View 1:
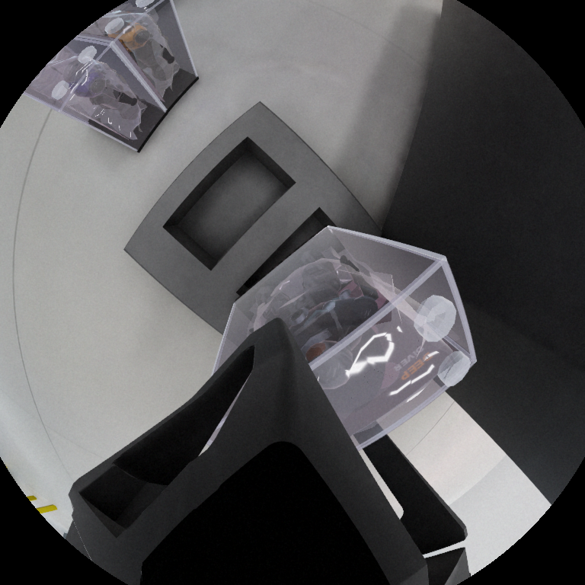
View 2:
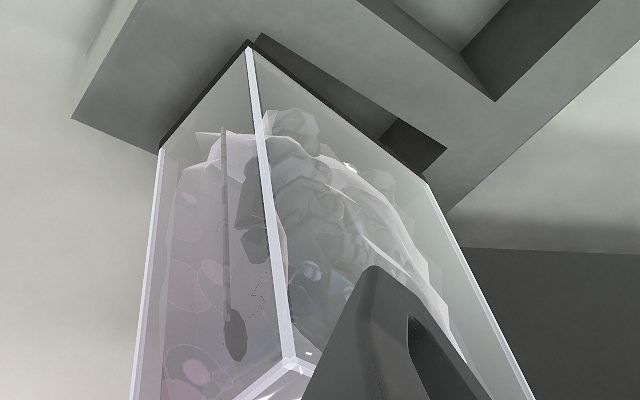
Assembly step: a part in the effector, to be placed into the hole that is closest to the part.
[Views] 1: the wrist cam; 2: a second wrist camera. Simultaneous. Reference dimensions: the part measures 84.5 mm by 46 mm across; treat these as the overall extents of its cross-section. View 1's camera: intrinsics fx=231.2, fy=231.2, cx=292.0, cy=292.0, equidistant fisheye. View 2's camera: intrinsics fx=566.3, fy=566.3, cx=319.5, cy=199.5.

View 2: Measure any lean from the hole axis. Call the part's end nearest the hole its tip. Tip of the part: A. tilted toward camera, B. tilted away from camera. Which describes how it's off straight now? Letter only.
B
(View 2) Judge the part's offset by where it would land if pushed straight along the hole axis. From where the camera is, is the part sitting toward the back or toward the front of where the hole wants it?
front
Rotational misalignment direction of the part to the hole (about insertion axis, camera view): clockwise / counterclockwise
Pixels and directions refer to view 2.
clockwise
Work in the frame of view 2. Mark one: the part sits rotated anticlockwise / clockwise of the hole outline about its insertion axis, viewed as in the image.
clockwise
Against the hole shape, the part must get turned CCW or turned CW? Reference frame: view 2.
CCW
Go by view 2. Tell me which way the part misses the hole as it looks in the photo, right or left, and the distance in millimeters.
Left, 8.9 millimeters
